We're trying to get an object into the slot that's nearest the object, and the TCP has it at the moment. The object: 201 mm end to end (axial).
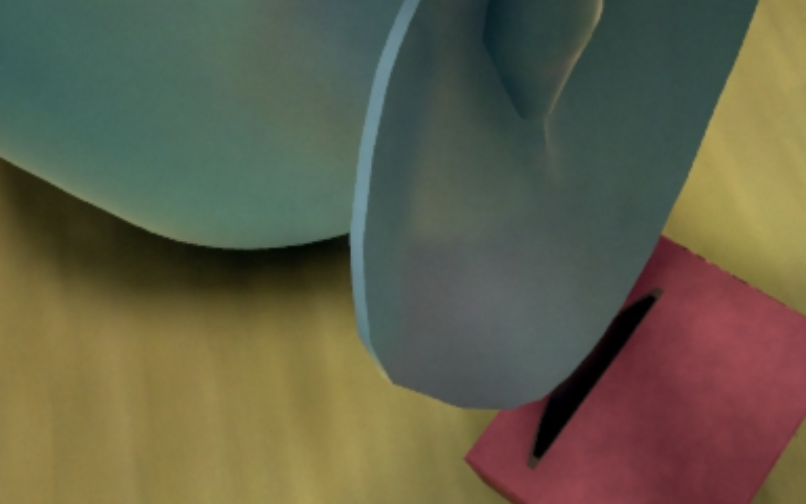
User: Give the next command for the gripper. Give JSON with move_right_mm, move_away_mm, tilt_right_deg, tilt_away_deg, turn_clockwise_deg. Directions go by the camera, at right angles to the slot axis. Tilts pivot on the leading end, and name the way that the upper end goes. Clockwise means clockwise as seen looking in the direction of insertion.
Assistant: {"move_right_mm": -1.5, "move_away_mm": -1.6, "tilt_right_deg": 3, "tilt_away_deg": -4, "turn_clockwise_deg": 0}
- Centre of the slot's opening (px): [586, 367]
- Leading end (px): [593, 342]
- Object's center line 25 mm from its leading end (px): [582, 278]
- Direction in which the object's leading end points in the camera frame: [0.18, 0.42, 0.89]
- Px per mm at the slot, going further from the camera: 4.8
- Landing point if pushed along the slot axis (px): [593, 359]
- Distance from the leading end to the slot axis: 2.2 mm
